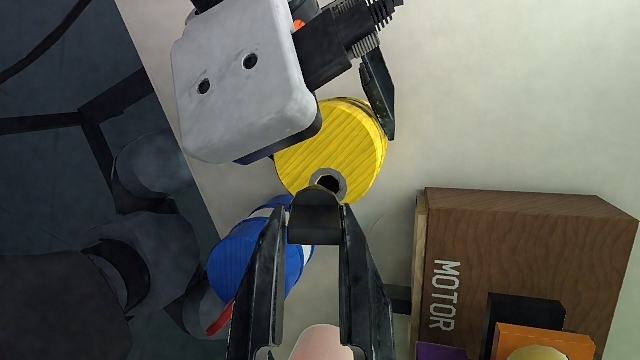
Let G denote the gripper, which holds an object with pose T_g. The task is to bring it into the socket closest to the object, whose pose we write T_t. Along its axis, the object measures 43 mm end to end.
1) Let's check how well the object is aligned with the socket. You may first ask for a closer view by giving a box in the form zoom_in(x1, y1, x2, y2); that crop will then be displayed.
zoom_in(260, 140, 360, 240)
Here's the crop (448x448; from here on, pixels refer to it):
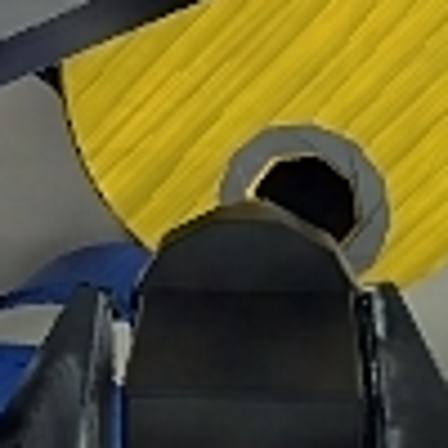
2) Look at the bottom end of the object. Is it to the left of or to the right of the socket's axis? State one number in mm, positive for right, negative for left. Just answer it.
0
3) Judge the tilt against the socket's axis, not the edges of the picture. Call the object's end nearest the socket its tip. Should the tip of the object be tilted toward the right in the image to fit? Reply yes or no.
yes
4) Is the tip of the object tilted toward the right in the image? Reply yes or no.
no
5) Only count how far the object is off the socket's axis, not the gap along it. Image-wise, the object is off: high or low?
High
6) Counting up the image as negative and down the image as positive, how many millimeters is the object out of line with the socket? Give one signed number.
-4 mm
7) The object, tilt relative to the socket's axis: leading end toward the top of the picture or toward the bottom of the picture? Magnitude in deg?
Up, 3 degrees
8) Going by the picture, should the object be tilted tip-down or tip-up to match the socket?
tip-down
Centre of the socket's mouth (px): (303, 209)
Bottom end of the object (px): (250, 238)
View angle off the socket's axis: 22 degrees
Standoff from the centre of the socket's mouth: 24 mm
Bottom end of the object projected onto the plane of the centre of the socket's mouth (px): (301, 177)
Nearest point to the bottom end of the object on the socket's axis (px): (253, 273)
